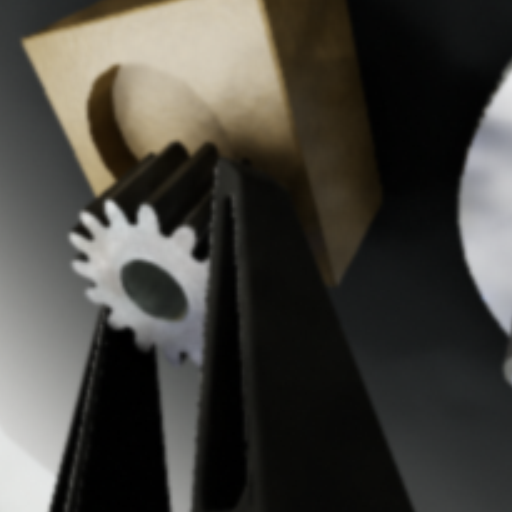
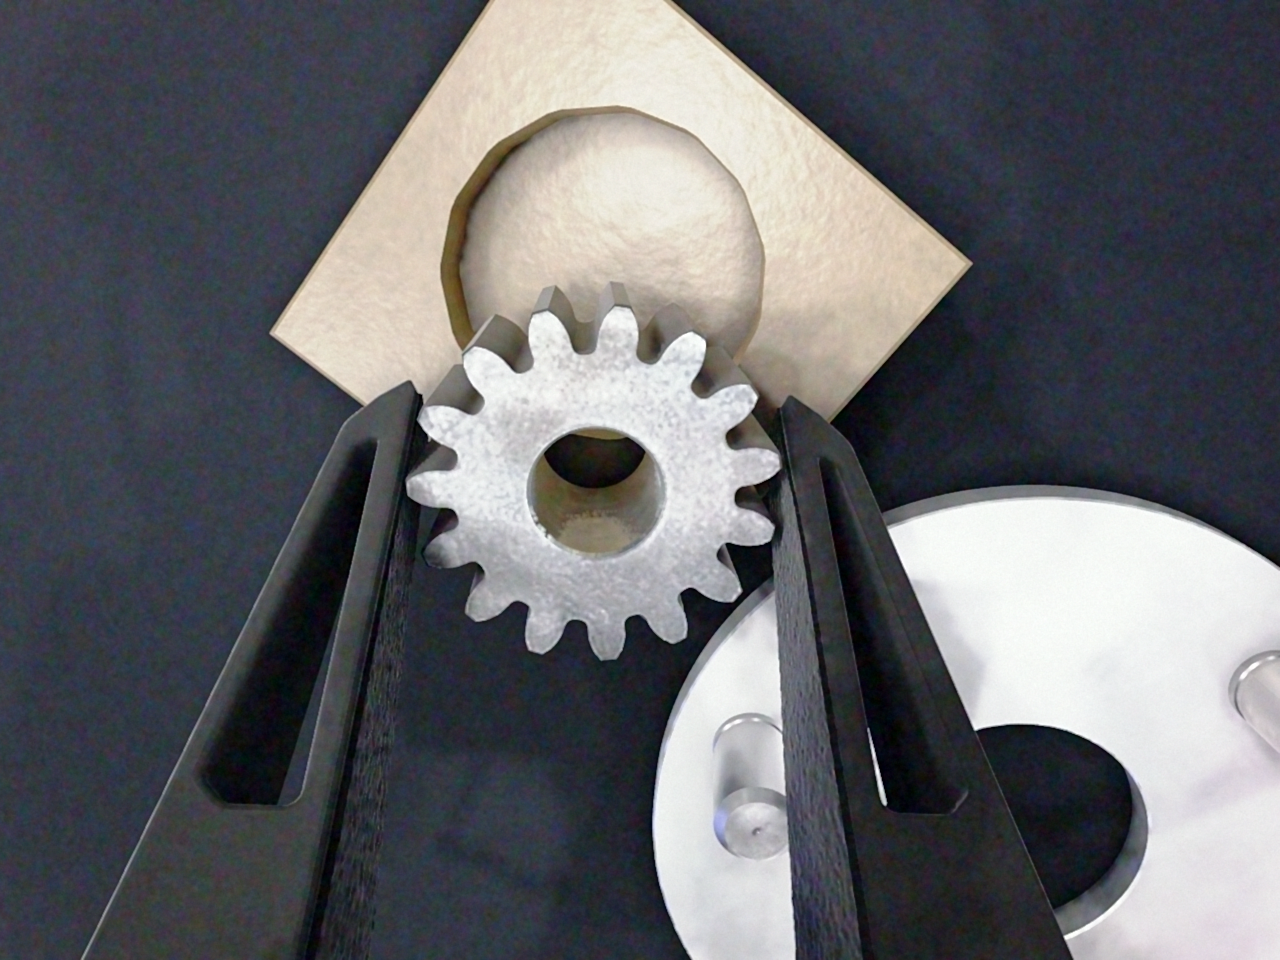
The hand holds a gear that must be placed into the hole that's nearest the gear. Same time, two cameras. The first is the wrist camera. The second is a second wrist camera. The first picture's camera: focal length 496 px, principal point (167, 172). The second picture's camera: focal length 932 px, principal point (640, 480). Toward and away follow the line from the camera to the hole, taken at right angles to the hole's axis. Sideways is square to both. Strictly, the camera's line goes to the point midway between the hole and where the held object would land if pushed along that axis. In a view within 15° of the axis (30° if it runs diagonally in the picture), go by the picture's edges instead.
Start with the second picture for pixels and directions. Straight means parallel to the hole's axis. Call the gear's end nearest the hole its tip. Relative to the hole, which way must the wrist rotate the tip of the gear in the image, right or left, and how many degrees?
Right, 7 degrees

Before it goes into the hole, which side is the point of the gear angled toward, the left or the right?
It's angled toward the left.

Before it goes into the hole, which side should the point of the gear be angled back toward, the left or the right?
It should be angled back toward the right.

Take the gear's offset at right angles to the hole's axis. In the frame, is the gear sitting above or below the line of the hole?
Below

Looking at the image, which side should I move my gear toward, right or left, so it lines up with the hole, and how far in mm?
Right, 0.7 mm
